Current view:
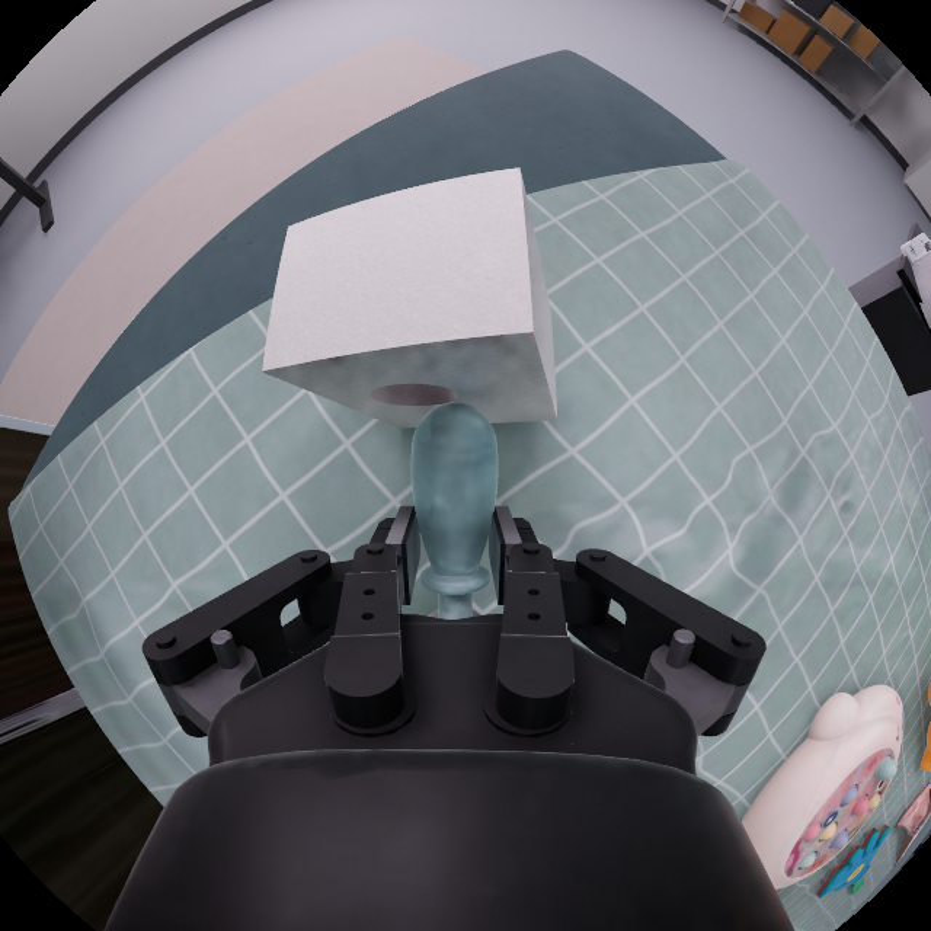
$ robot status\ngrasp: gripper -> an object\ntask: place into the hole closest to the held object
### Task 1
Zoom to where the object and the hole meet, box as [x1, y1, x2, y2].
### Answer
[300, 350, 640, 690]
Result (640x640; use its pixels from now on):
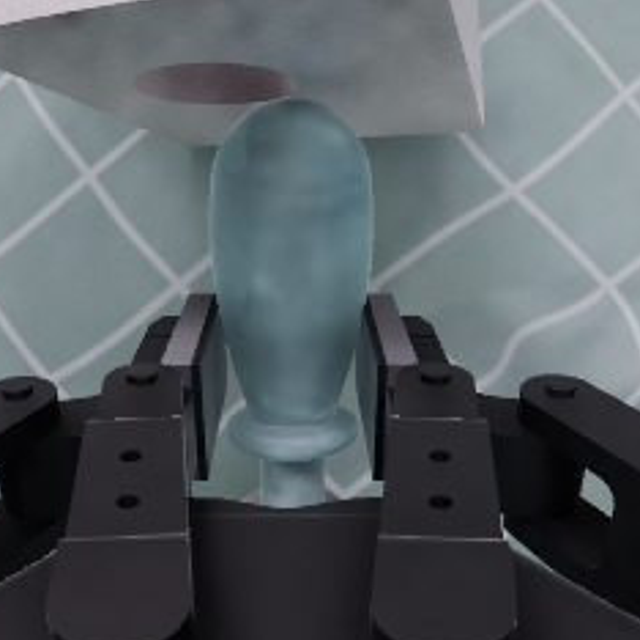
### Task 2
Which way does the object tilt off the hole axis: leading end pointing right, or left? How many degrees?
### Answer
Left, 1°
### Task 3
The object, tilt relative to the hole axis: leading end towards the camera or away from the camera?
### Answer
Towards
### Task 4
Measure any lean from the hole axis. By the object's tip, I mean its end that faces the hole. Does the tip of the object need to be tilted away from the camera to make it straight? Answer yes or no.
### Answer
yes
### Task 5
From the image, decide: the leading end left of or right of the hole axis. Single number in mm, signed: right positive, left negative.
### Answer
14.9
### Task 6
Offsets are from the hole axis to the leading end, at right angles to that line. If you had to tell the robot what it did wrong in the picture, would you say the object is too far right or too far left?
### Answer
I'd say it's too far right.
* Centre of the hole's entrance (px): (214, 85)
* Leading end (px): (291, 97)
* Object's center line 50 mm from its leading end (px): (292, 353)
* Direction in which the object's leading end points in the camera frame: [0.00, -1.00, -0.06]
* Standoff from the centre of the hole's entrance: 2.4 mm
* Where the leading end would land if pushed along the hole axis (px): (291, 85)
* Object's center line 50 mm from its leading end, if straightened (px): (291, 360)
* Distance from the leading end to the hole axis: 15.0 mm
